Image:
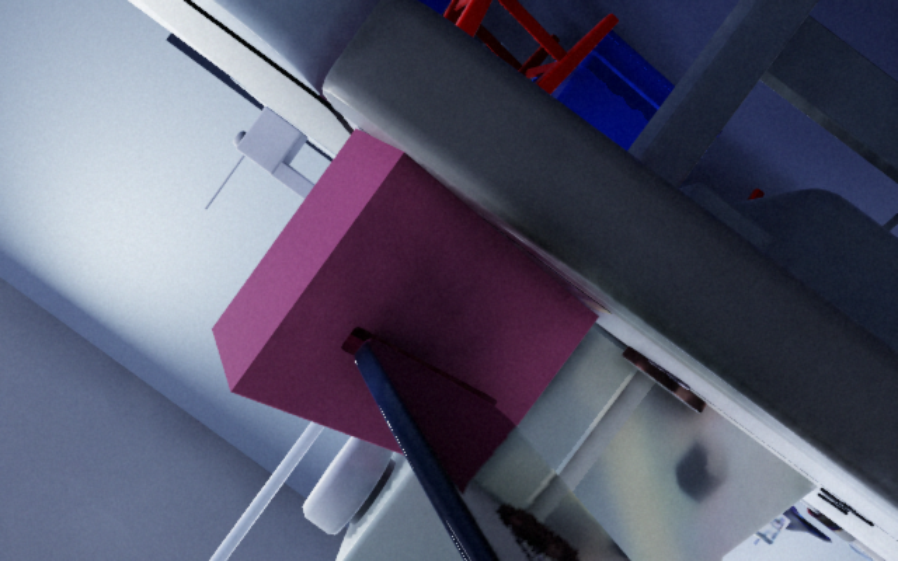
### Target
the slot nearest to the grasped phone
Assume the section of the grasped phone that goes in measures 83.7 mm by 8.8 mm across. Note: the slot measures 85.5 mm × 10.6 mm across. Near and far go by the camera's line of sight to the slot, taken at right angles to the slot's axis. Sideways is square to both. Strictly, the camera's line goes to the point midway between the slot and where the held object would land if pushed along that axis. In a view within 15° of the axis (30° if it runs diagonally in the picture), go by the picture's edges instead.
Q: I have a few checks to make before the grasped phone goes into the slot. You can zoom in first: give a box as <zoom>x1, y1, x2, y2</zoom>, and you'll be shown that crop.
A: <zoom>220, 151, 630, 561</zoom>
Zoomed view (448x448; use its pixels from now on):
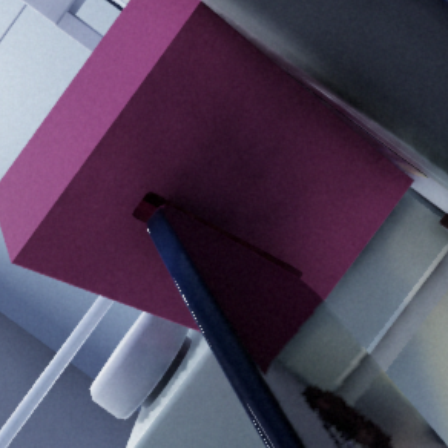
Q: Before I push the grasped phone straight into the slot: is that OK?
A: Not yet. Tilt the grasped phone's rear end 2° right and 4° to the far side, pivoting on its leading end. Then push it straight in.
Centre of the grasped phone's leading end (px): (231, 251)
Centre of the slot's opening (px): (227, 247)
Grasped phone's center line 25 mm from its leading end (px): (260, 290)
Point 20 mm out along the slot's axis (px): (253, 277)
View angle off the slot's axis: 43°
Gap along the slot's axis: 3.0 mm
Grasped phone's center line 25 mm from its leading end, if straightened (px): (265, 290)
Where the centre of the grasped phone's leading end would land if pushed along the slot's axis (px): (228, 247)
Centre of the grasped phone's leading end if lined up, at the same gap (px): (231, 251)
